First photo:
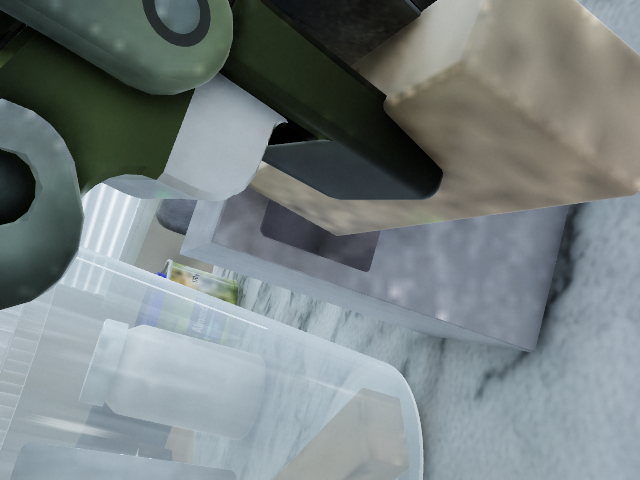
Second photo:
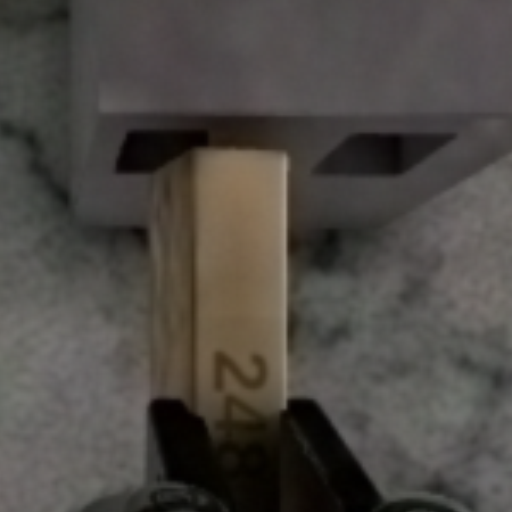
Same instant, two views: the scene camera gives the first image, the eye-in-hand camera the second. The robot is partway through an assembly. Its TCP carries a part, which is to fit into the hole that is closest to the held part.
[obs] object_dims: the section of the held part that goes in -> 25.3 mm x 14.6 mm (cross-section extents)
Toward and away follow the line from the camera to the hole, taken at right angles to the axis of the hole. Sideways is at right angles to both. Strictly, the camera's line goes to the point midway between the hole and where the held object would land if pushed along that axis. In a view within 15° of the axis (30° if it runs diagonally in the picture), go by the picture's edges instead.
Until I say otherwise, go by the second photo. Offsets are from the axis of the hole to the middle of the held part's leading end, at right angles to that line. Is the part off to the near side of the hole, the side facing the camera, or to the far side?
near
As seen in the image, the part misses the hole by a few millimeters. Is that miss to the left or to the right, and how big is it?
To the right, 7 mm
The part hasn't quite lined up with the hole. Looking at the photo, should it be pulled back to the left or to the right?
It should be pulled back to the left.
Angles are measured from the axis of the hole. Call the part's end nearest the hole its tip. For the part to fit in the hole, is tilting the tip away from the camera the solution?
Yes
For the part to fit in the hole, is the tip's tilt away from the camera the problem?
No
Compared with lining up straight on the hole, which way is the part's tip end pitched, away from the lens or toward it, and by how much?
Toward the lens, 4°
